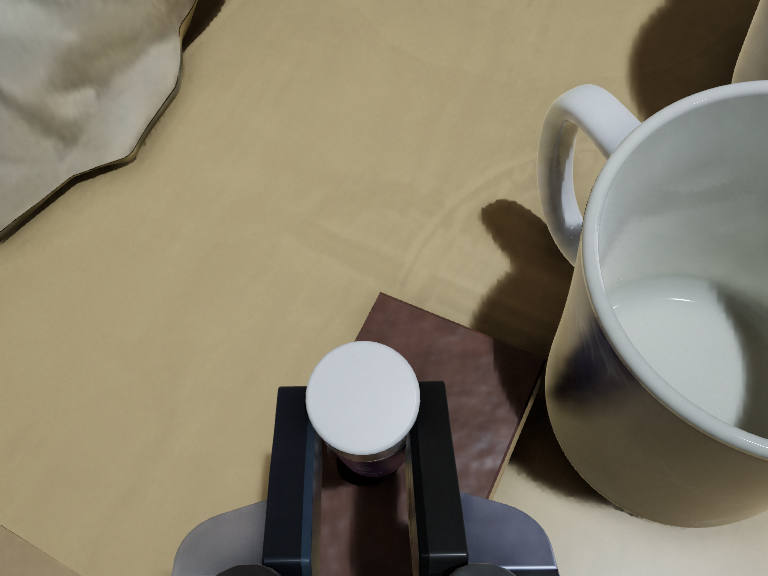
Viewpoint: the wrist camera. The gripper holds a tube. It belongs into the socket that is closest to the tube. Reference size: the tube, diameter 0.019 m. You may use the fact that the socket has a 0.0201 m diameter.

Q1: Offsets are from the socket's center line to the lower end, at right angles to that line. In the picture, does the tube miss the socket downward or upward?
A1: It misses upward in the picture.
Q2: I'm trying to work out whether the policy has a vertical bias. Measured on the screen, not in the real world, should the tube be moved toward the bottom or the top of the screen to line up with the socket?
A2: Bottom
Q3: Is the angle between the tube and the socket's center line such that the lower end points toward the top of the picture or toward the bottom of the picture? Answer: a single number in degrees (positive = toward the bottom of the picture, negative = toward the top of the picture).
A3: -8
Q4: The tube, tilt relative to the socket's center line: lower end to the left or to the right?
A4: Left
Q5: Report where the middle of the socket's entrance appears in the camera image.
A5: [366, 446]
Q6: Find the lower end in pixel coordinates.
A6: [374, 437]
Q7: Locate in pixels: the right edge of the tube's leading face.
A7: [412, 437]
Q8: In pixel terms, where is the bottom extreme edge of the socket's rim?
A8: [365, 486]
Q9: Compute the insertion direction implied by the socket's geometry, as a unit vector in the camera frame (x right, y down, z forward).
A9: [0.10, 0.41, 0.91]
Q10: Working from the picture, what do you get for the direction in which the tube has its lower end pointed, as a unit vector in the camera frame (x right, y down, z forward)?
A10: [0.02, 0.29, 0.96]
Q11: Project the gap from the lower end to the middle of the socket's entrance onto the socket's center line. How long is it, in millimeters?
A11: Unclear when looking along the axis: about 2 to 22 mm. A side view would settle it.
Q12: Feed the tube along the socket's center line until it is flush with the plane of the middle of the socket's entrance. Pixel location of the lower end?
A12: [376, 442]
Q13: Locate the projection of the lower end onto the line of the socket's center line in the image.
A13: [363, 441]
